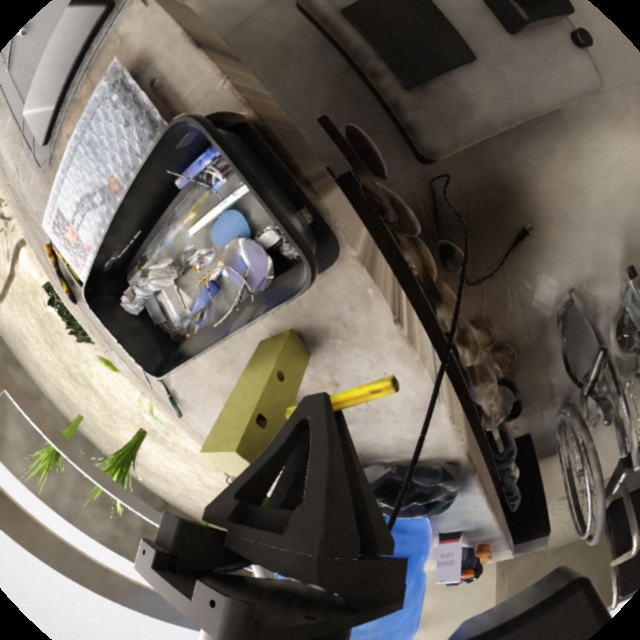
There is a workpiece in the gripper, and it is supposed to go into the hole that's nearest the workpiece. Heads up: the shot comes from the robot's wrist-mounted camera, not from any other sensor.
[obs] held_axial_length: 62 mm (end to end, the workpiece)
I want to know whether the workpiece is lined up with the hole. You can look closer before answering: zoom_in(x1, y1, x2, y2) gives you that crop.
zoom_in(230, 360, 330, 460)
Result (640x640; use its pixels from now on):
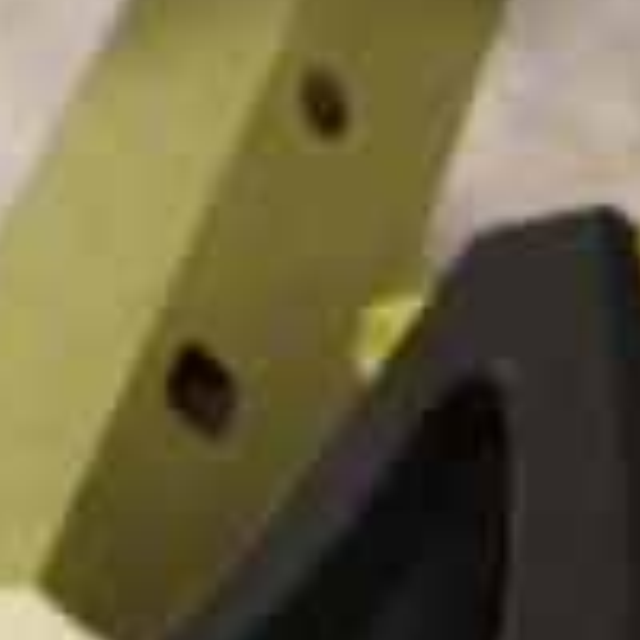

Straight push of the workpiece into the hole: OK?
Not yet. Swing the workpiece's back end 4° down in the image, pivoting on its leading end. Then guide it straight in.
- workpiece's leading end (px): (379, 356)
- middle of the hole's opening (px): (202, 391)
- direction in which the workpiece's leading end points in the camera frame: [-0.81, 0.39, 0.44]
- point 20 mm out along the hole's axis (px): (372, 363)
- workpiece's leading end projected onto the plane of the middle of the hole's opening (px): (202, 386)
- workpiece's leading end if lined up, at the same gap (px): (379, 361)
